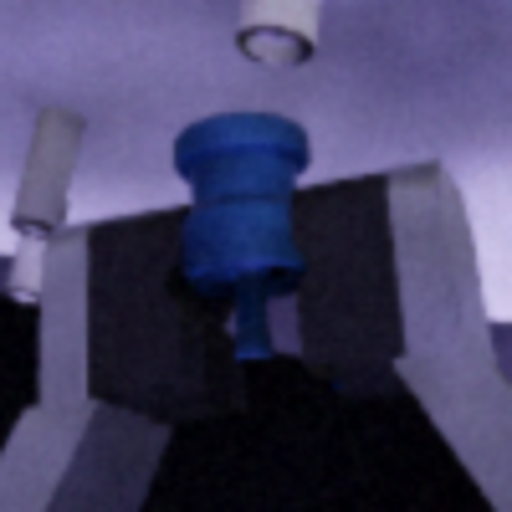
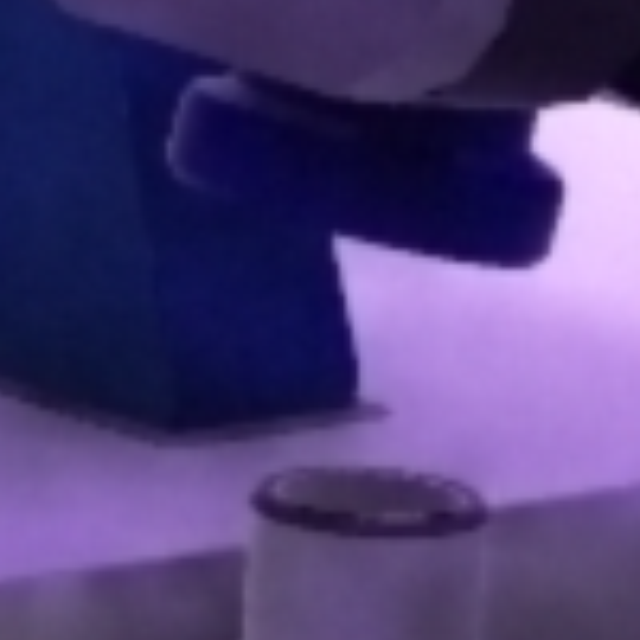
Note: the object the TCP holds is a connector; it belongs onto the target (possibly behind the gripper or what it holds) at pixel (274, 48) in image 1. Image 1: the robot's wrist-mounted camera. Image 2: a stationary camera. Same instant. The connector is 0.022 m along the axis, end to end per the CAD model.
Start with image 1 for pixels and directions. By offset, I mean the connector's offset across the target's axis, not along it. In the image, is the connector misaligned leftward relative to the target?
Yes

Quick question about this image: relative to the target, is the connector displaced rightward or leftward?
It's displaced leftward.

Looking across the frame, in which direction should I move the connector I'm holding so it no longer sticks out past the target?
To the right.

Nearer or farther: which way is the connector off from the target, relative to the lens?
Farther

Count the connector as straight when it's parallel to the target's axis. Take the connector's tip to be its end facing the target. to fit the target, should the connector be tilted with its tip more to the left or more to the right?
right
